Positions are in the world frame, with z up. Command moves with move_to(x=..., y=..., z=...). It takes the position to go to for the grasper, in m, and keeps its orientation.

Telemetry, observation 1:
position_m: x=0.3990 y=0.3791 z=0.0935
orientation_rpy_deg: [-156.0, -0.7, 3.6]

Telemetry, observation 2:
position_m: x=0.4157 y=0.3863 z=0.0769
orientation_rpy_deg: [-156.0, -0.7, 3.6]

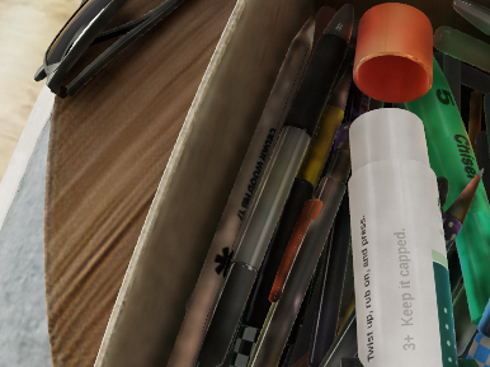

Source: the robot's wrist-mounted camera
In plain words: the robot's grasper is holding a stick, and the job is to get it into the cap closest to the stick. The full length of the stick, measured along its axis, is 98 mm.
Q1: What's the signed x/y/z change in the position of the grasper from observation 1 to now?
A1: x=0.0167 y=0.0072 z=-0.0166
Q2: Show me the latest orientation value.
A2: [-156.0, -0.7, 3.6]
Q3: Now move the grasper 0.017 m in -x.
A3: move_to(x=0.3987, y=0.3863, z=0.0769)
